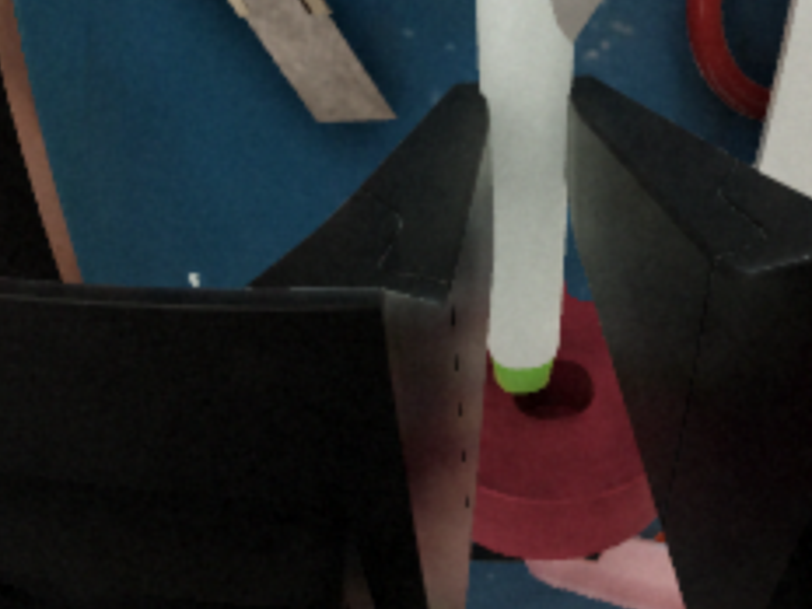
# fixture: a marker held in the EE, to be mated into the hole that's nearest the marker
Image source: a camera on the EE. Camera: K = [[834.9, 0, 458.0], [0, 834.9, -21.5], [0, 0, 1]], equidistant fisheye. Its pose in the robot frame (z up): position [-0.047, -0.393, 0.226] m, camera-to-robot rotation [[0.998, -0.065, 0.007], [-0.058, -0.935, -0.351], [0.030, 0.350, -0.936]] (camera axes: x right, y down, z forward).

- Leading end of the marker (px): (521, 374)
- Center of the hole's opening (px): (552, 388)
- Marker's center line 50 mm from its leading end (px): (524, 160)
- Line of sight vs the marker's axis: 35°
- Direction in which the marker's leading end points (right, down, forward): [0.04, 0.88, 0.47]
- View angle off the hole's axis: 41°
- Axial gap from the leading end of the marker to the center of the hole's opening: 4.2 mm
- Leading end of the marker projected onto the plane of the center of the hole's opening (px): (522, 390)
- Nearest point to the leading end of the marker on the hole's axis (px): (552, 373)
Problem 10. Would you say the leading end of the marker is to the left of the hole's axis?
Yes
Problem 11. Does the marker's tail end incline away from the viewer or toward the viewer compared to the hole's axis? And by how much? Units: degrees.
Toward, 8°
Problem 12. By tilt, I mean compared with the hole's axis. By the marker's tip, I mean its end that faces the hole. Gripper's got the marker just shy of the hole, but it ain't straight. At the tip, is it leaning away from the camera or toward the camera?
Away
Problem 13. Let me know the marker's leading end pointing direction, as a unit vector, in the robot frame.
[-0.01, -0.99, -0.13]
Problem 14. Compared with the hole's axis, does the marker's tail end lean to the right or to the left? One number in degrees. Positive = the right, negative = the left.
1
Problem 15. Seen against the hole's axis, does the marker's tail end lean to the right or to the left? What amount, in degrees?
Right, 1°
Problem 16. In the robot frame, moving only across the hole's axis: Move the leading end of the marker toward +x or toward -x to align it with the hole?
+x
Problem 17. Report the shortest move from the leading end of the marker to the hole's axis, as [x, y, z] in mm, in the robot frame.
[5.3, 0.0, 0.3]
